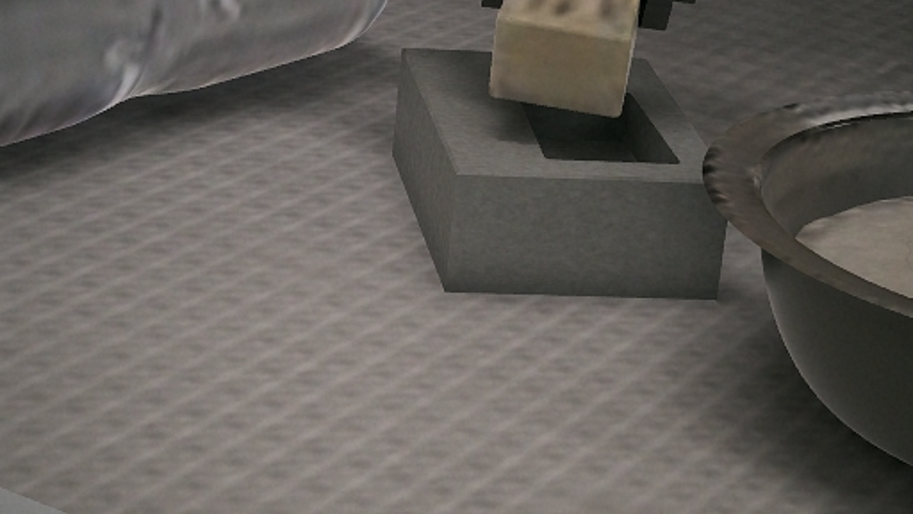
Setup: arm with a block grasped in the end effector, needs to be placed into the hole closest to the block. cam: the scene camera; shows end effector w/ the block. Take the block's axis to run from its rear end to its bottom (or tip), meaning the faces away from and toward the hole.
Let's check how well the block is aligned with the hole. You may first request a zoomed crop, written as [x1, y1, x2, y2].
[300, 0, 750, 450]
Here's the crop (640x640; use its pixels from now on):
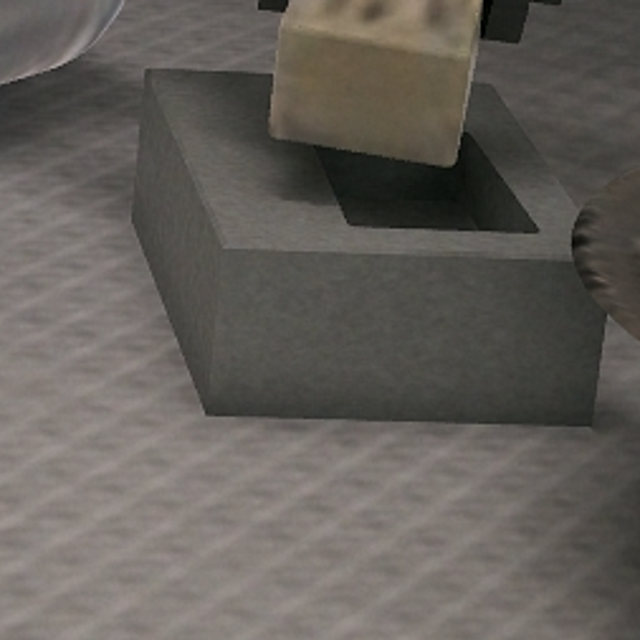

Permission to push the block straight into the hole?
Not yet. Tilt the block's rear end 13 degrees away from the camera, pivoting on its bottom. Twist it 17 degrees counterclockwise, as seen from its rear end. Shift the block 6.1 mm right and 4.1 mm towards the camera. Then guide it straight in.

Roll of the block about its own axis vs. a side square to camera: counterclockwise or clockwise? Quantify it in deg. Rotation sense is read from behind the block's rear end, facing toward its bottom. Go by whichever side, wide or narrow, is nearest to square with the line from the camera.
Clockwise, 4 degrees

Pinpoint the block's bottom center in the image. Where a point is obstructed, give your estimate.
[381, 77]

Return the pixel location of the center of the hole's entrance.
[414, 177]

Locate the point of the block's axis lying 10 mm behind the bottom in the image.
[389, 14]

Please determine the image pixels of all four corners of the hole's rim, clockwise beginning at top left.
[295, 124], [474, 131], [542, 233], [349, 226]

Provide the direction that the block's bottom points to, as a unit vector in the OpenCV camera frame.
[-0.09, 0.82, 0.57]

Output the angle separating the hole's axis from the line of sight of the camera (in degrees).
72 degrees

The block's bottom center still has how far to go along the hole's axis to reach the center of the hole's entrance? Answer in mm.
12.5 mm
